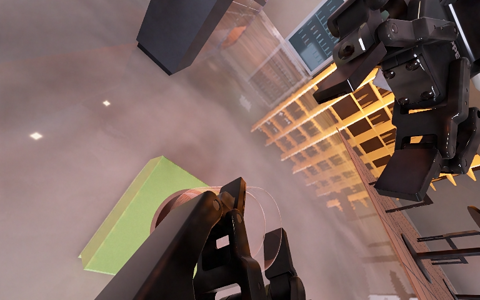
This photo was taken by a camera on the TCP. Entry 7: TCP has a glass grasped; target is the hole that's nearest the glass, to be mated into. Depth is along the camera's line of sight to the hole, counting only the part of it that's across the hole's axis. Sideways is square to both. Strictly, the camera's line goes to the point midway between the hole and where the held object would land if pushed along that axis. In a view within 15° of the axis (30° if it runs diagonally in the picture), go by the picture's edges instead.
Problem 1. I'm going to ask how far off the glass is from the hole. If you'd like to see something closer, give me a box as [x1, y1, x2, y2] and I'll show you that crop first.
[130, 130, 300, 300]
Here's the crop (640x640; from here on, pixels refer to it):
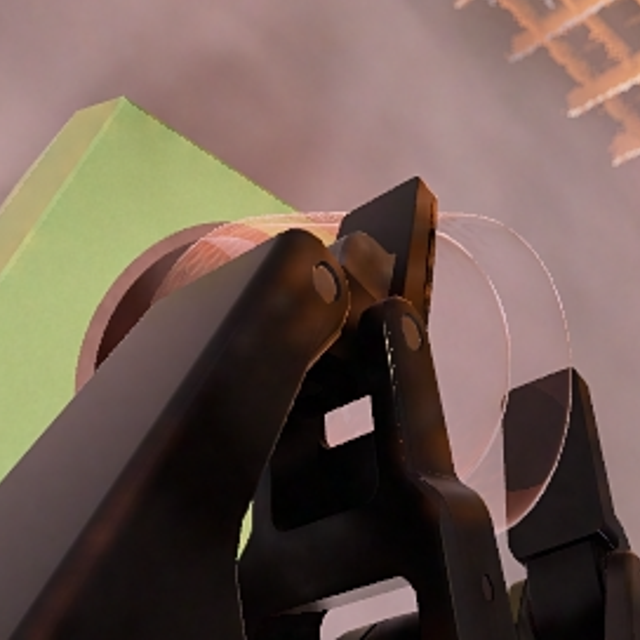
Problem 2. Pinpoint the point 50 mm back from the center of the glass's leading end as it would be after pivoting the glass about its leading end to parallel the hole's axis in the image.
(370, 371)
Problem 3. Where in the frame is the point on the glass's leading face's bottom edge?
(218, 489)
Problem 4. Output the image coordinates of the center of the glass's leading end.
(263, 343)
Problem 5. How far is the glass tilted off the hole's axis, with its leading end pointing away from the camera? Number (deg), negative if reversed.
5
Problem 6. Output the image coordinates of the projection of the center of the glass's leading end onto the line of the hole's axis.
(268, 369)
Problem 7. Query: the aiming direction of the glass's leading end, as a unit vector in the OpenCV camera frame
[-0.68, 0.26, 0.69]
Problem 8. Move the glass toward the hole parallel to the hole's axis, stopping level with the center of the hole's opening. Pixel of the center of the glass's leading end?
(207, 328)
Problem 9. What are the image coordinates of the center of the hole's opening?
(212, 351)
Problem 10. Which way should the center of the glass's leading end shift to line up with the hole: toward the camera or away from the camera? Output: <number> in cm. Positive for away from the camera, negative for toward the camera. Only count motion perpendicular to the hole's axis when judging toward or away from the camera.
0.49
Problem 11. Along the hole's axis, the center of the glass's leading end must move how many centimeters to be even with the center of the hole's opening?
3.55 cm
